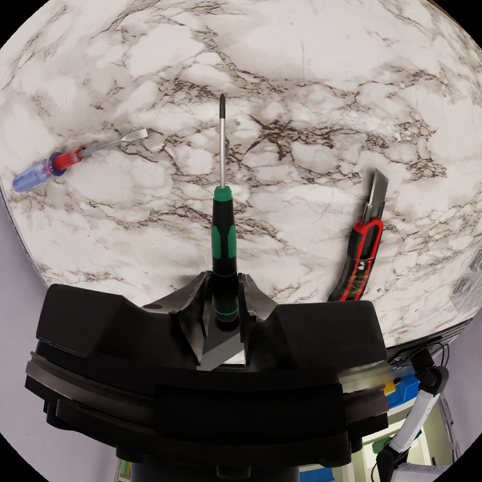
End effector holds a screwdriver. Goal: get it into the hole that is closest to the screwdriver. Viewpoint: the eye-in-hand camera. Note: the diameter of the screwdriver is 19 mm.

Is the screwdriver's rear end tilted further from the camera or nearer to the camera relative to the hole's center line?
Further
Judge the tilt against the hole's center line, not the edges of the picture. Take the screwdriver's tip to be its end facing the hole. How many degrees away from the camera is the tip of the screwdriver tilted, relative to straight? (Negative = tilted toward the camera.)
-3°
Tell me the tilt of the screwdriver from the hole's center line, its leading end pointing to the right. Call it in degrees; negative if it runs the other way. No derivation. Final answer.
-1
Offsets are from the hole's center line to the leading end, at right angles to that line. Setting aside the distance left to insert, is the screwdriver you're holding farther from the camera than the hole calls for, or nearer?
Nearer
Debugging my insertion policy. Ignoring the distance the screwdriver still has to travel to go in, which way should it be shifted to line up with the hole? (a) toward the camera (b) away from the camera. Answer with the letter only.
b
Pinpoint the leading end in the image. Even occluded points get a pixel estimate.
(226, 314)
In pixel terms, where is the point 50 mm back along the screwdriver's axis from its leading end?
(224, 266)
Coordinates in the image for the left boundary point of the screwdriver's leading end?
(216, 315)
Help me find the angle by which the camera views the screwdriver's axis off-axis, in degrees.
39 degrees
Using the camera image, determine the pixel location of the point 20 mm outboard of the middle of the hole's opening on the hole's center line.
(226, 307)
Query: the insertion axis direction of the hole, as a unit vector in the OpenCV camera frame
[-0.01, 0.82, 0.57]
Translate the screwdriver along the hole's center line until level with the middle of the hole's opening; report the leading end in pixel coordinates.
(227, 322)
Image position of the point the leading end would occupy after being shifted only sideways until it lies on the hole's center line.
(226, 313)
